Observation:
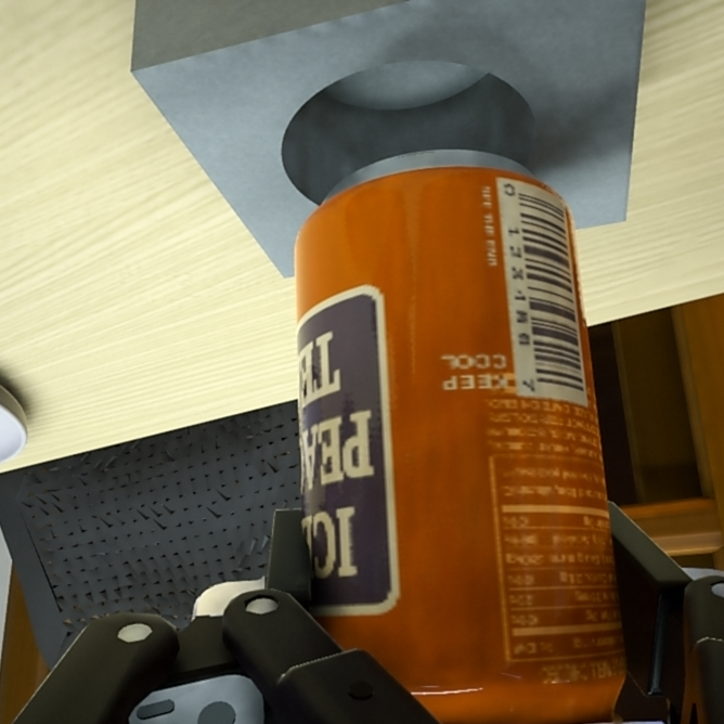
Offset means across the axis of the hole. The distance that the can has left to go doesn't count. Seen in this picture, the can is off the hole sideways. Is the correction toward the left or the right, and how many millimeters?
Toward the left, 4.0 mm
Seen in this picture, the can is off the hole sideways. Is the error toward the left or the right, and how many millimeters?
Toward the right, 4.0 mm
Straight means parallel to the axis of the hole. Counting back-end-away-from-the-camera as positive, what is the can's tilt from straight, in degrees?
5 degrees
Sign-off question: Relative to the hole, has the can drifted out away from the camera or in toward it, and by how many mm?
In toward the camera, 9.6 mm
